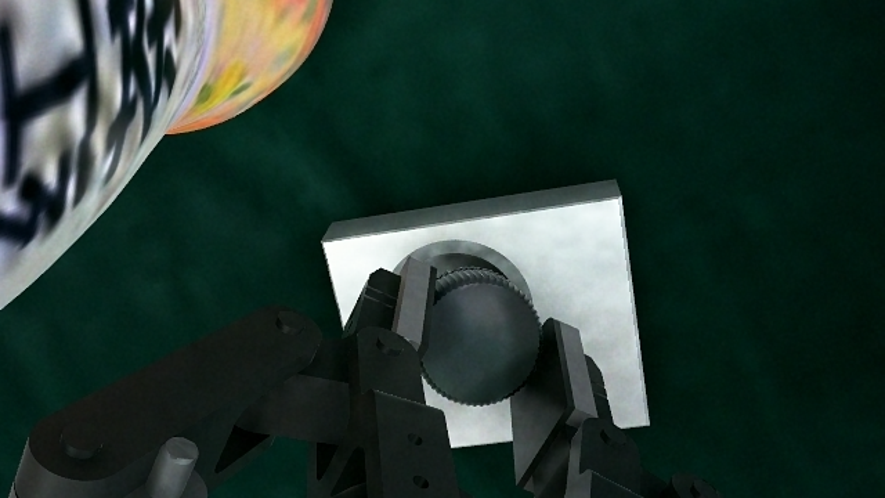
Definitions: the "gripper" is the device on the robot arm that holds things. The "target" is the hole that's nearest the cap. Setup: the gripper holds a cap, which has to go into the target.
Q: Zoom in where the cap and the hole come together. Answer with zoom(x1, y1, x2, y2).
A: zoom(330, 210, 570, 450)
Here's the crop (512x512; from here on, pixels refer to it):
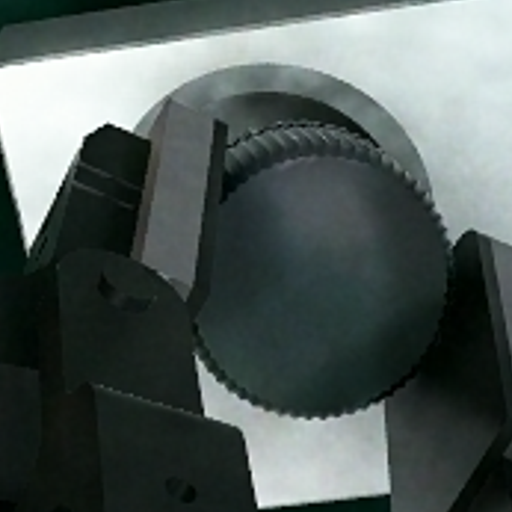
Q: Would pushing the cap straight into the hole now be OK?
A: Not yet. Swing the cap's back end 10° to the left and 17° further from the camera, pivoting on its leading end. Shift the cap 3.3 mm to the left. Then slide it straight in.
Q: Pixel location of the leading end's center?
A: [294, 254]
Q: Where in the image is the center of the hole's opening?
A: [270, 216]
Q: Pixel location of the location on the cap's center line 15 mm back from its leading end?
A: [316, 280]
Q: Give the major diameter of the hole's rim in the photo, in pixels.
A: 267 px
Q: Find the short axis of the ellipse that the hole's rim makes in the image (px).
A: 241 px
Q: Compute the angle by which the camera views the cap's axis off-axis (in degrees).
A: 14°
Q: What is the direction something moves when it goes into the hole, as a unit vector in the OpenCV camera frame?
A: [0.08, -0.36, 0.93]
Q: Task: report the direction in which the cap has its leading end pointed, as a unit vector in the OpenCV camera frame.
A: [-0.12, -0.10, 0.99]
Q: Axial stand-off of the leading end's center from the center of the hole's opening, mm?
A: 9.7 mm
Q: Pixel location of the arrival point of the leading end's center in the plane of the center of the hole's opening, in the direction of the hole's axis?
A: [299, 216]
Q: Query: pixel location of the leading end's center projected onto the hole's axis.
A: [264, 253]
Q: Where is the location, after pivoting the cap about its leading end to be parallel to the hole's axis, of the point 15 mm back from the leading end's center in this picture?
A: [286, 317]
